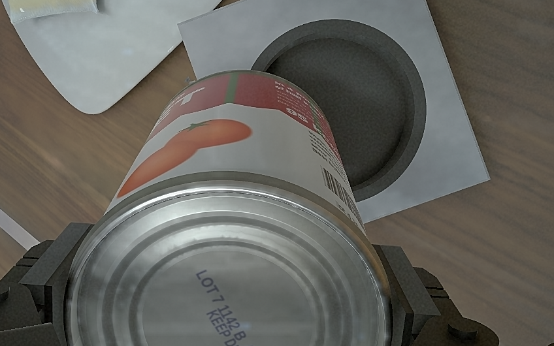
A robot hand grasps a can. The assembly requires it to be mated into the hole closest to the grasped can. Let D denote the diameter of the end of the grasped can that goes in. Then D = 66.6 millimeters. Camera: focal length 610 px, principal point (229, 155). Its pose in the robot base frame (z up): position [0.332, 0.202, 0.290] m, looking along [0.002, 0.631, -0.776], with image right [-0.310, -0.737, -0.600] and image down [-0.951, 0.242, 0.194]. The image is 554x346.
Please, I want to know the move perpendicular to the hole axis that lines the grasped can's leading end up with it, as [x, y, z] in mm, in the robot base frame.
[7.4, -33.4, -24.2]

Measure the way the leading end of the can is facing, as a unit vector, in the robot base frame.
[0.31, 0.47, -0.83]

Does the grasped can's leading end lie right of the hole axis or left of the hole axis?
left

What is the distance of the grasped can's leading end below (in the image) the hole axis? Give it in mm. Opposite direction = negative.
19.8

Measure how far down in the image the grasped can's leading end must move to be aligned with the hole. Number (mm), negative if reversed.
-19.8

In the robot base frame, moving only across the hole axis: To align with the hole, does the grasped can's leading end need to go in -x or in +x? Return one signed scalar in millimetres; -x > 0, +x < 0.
-7.4

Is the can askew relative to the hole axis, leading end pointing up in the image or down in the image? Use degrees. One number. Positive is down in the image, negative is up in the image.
-19

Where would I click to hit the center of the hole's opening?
(332, 112)

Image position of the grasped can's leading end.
(242, 161)

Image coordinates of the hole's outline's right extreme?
(415, 112)

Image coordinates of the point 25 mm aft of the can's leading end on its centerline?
(239, 188)

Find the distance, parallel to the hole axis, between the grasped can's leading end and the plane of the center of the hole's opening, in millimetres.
Unclear when looking along the axis: roughly 19 to 46 mm. A side view would help.

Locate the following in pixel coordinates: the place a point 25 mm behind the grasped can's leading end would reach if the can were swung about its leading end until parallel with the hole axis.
(239, 163)

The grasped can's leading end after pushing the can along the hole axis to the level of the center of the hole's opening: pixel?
(245, 159)
